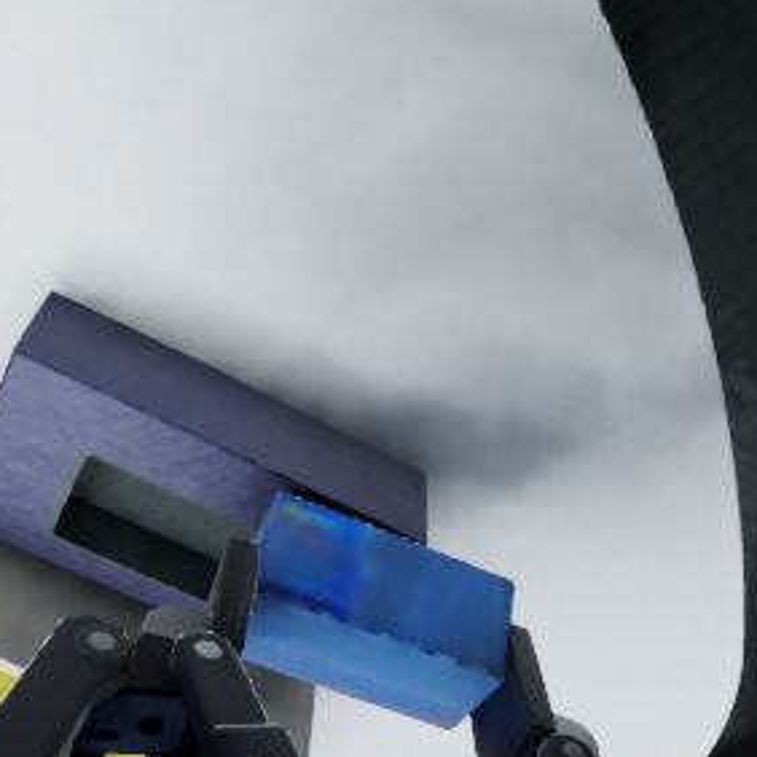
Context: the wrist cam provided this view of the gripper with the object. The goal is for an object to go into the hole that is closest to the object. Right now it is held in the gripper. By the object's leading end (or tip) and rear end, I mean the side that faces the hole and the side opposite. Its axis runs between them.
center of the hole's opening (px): (178, 544)
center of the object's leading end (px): (378, 568)
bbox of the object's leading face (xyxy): [245, 487, 518, 638]
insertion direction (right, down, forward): [0.06, -0.69, 0.72]
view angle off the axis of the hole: 44.1 degrees
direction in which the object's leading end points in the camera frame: [0.19, -0.78, 0.60]
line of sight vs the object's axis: 52.5 degrees
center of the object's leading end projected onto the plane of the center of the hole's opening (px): (379, 546)
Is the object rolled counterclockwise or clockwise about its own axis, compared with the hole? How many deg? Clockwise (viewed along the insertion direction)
counterclockwise, 9.3 degrees
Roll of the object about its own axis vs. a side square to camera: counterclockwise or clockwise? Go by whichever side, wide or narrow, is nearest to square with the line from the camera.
clockwise
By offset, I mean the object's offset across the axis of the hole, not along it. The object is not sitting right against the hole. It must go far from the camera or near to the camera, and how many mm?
Far from the camera, by 9.9 mm.
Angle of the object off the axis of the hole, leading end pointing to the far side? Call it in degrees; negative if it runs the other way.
-9.4
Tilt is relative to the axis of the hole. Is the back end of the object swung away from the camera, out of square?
Yes
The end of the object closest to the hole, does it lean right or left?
It leans right.
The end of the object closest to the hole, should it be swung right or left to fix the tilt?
It should be swung left.
